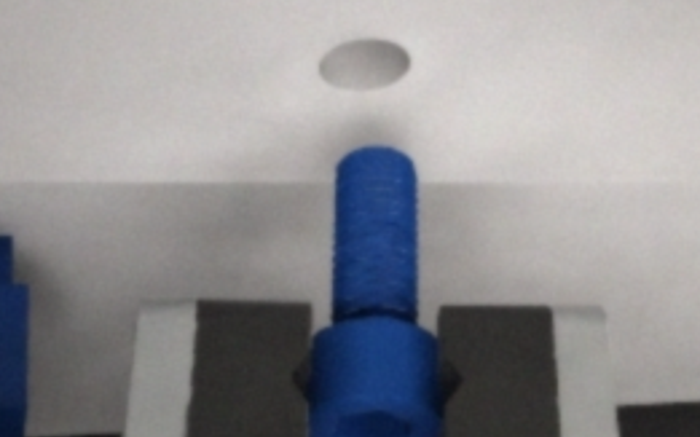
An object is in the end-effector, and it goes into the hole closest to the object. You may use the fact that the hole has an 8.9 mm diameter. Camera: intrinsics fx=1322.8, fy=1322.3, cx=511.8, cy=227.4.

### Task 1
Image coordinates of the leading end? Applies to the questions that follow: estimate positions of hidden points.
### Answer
(376, 170)
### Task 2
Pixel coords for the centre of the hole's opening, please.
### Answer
(364, 67)
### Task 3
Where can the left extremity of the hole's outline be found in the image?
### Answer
(320, 72)
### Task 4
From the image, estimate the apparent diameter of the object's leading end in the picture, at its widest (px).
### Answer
82 px
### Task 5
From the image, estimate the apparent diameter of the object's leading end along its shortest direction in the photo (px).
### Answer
48 px
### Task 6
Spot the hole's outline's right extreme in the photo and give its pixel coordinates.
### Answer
(409, 62)
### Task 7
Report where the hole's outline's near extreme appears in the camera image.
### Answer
(361, 40)
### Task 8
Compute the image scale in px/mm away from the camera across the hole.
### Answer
5.8
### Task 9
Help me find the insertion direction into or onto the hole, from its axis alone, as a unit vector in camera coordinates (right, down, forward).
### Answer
[-0.16, -0.87, 0.46]
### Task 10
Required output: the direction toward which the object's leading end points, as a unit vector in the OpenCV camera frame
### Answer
[-0.05, -0.83, 0.56]
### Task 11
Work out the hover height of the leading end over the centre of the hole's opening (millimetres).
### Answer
10 mm
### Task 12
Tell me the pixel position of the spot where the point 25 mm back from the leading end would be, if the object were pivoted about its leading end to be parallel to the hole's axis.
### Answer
(407, 406)
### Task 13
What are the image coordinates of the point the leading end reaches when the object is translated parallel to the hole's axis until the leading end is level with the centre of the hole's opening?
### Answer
(365, 84)
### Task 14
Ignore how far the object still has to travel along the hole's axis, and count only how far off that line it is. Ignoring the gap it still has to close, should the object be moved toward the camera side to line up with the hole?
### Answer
Yes
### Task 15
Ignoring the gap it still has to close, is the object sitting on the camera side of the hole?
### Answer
No
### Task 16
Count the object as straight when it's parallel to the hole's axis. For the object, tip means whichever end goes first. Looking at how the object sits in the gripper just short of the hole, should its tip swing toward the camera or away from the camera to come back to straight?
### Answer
Its tip should swing 6° toward the camera.
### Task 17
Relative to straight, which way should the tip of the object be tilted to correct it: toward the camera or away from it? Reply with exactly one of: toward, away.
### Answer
toward
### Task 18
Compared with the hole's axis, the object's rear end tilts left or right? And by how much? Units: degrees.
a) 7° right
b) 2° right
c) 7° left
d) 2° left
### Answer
c
